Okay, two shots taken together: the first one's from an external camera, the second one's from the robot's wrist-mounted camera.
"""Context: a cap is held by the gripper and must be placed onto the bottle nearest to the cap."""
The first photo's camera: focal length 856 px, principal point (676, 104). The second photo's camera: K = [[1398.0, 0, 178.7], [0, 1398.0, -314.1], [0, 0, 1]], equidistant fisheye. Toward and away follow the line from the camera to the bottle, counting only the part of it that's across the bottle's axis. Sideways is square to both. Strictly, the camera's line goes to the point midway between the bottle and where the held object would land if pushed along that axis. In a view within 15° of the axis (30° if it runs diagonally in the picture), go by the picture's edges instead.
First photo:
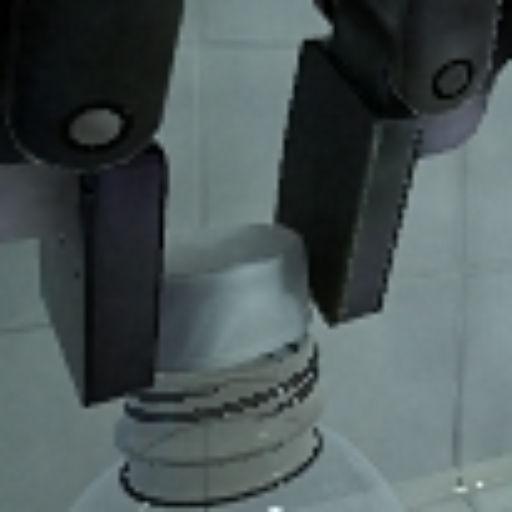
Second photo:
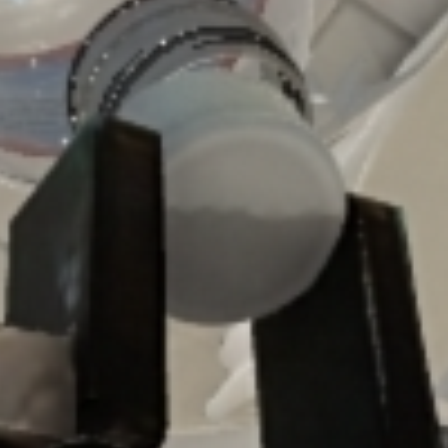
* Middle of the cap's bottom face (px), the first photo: (214, 334)
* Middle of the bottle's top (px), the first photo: (224, 345)
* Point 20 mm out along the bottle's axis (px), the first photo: (223, 210)
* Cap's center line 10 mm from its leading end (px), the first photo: (207, 266)
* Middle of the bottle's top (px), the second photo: (219, 146)
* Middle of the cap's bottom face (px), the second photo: (200, 175)
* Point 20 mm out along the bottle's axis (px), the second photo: (289, 231)
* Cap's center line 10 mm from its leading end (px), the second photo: (227, 215)
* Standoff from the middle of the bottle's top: 3.0 mm
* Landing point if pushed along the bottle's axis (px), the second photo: (190, 162)
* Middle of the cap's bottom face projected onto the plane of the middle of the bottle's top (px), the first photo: (214, 355)
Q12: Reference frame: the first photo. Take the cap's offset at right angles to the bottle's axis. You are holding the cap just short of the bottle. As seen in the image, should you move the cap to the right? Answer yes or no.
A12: Yes
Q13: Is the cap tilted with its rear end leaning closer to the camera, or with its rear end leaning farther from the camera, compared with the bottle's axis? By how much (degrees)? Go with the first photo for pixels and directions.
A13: 0°
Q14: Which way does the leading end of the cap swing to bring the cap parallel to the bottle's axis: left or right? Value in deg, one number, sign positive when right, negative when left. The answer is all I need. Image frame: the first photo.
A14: -4
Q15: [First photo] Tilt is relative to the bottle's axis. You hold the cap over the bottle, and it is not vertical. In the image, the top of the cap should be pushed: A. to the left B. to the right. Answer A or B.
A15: B
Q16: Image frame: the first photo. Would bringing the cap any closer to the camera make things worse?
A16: Yes
